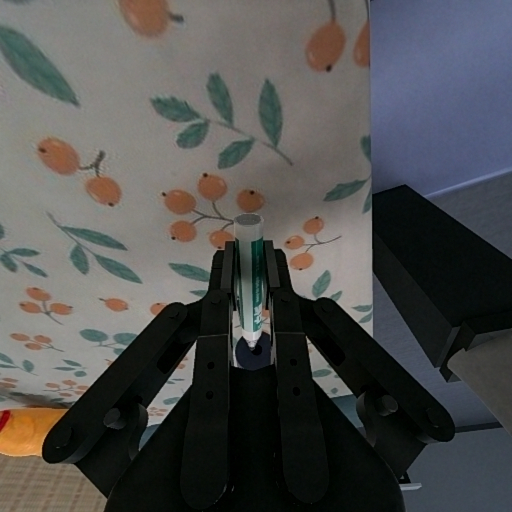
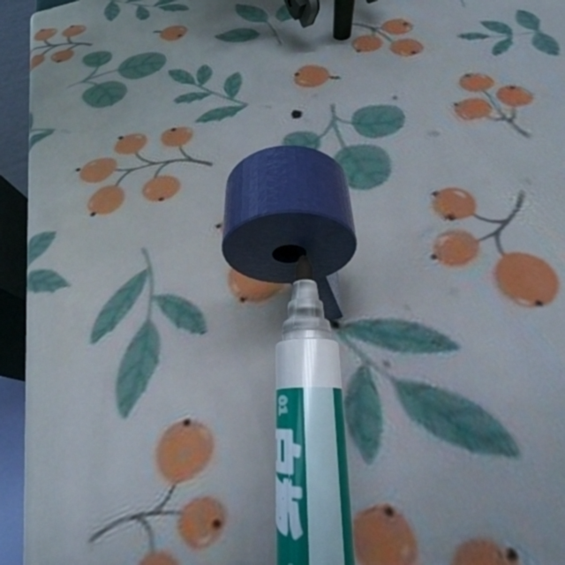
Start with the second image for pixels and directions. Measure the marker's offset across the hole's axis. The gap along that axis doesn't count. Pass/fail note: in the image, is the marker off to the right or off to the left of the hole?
Off to the right
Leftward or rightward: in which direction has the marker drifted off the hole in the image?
Rightward
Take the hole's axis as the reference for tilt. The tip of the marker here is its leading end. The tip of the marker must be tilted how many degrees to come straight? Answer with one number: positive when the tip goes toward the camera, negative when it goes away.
-3.8°
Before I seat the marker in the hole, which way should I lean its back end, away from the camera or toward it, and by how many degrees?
Toward the camera, by 3.8 degrees.
